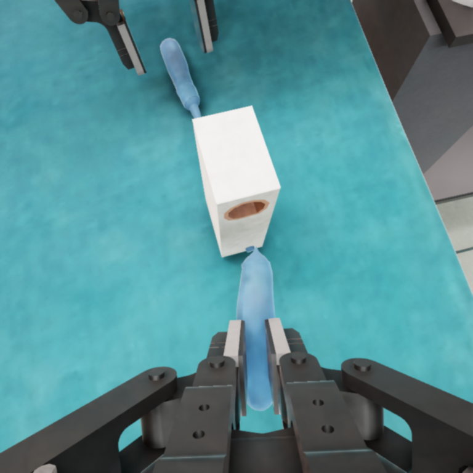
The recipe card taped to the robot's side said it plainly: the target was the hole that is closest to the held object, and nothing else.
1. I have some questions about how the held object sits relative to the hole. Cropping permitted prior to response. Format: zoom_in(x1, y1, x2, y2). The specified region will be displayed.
zoom_in(130, 150, 380, 400)
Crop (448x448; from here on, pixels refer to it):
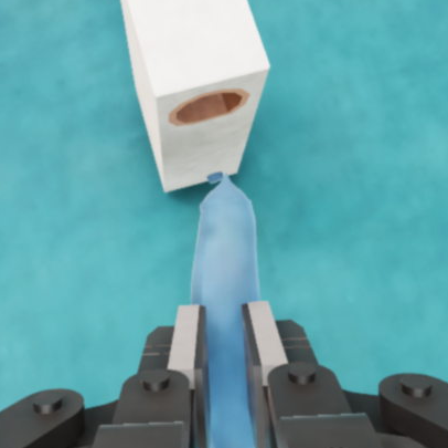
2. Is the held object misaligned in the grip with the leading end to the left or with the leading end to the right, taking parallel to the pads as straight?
Right
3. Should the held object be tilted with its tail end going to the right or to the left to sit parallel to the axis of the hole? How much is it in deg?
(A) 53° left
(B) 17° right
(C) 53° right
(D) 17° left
B
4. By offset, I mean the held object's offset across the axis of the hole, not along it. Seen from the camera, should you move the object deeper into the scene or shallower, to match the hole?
Shallower
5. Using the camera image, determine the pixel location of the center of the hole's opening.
(209, 108)
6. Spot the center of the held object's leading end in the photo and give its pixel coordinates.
(226, 171)
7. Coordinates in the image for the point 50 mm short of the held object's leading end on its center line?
(223, 371)
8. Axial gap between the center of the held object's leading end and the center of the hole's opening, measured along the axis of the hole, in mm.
15.8 mm
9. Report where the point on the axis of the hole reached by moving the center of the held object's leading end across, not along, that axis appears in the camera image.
(226, 164)
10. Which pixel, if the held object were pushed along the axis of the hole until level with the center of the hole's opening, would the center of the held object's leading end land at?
(209, 117)
